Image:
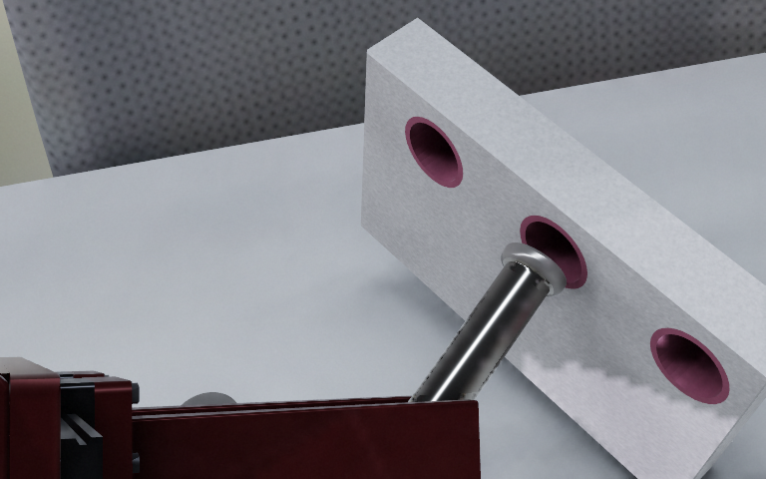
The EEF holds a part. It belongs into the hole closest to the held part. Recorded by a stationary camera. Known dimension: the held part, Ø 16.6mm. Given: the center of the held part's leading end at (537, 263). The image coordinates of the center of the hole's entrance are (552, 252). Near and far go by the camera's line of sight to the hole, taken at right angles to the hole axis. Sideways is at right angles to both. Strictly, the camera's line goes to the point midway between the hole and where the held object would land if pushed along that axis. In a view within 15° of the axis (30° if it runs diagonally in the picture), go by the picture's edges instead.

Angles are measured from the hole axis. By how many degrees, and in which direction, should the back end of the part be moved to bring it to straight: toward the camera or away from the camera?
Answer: 8.1°, toward the camera
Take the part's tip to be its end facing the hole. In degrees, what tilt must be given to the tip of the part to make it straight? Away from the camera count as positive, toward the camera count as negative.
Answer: +8.1°
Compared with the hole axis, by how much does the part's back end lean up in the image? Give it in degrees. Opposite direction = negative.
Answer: -14.4
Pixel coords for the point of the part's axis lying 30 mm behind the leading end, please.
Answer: (465, 366)
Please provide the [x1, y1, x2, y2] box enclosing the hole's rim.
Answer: [525, 221, 581, 282]
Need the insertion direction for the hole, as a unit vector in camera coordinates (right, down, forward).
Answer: [0.73, -0.54, 0.41]
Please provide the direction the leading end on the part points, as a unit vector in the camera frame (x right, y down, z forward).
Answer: [0.58, -0.76, 0.30]
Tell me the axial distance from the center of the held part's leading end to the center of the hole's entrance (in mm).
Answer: 5.0 mm
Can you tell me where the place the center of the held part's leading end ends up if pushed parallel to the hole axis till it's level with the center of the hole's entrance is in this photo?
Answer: (551, 251)
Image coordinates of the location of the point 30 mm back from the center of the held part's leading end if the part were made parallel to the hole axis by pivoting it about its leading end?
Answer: (446, 339)
